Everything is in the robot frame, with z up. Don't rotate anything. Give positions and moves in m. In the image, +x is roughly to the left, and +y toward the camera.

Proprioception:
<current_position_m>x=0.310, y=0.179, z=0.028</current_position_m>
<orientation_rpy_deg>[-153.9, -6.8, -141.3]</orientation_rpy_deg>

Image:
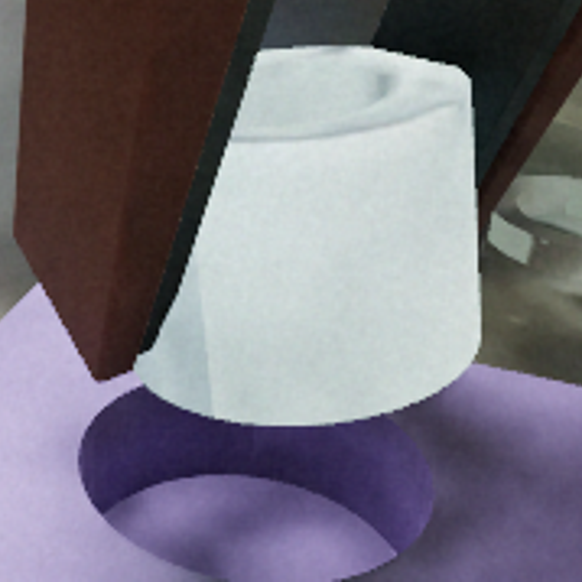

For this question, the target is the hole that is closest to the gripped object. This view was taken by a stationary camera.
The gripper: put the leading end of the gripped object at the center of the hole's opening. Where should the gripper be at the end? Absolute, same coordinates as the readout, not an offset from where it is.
x=0.314, y=0.178, z=0.010
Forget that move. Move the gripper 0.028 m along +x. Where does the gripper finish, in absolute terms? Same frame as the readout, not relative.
x=0.338, y=0.179, z=0.028
